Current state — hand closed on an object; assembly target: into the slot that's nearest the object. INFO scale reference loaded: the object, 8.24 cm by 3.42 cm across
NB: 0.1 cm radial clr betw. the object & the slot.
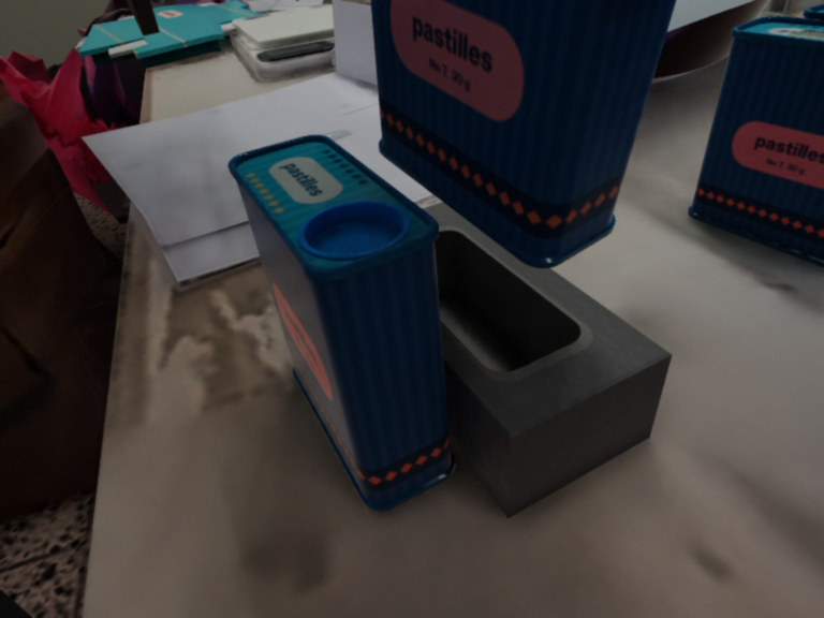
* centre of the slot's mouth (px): (470, 289)
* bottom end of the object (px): (485, 183)
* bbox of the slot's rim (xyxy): [384, 231, 580, 370]
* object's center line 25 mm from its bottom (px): (491, 110)
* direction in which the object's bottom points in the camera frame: [0.03, 0.67, 0.74]
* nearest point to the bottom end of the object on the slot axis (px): (467, 188)
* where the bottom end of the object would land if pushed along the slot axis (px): (486, 284)
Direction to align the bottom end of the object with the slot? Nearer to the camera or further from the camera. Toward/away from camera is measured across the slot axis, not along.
nearer
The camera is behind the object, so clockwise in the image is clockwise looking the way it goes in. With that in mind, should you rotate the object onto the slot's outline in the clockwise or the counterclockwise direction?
Rotate it in the clockwise direction.
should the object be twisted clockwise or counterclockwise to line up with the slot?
clockwise
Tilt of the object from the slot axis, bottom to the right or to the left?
left
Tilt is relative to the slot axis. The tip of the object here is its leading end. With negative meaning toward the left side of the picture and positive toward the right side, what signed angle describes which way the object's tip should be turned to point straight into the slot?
+4°
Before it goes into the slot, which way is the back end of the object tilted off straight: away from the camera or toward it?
The back end is tilted 9° toward the camera.
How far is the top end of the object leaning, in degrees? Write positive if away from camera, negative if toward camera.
-9°
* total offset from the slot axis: 0.0063 m
